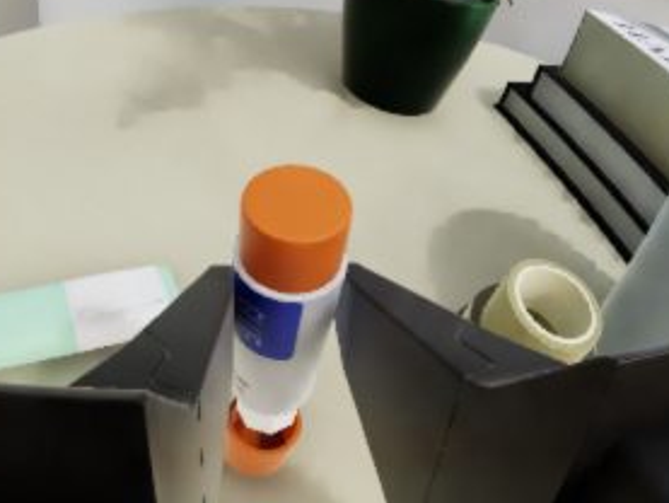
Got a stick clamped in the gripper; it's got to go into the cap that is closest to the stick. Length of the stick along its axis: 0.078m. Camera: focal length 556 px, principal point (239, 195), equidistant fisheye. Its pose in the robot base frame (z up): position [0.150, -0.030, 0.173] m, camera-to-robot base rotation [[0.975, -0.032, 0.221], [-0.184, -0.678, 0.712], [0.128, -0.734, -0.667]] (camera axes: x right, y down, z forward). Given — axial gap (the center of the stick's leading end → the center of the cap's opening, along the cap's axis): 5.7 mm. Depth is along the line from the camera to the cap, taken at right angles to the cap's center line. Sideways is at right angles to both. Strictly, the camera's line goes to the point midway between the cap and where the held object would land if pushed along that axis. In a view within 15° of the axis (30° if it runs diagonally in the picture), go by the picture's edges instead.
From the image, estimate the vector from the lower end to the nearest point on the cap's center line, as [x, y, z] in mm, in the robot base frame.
[-0.3, -1.9, 0.0]
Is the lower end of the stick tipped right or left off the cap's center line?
right
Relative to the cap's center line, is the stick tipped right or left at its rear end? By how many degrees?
left, 5°
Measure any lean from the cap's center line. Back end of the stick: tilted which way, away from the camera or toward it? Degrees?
Toward the camera, 4°
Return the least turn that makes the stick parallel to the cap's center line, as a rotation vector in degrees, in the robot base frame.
[-1, 6, 0]
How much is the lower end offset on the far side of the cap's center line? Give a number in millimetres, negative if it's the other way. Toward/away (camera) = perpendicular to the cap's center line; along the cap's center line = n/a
+1.8
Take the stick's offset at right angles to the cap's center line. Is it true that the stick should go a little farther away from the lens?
No
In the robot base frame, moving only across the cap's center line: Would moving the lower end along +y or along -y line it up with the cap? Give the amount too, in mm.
-y, 1.9 mm
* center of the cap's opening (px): (264, 420)
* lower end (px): (267, 405)
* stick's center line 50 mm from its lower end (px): (283, 301)
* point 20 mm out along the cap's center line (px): (277, 387)
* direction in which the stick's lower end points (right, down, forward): [-0.02, 0.71, 0.70]
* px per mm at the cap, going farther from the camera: 3.2
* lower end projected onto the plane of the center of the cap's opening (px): (264, 414)
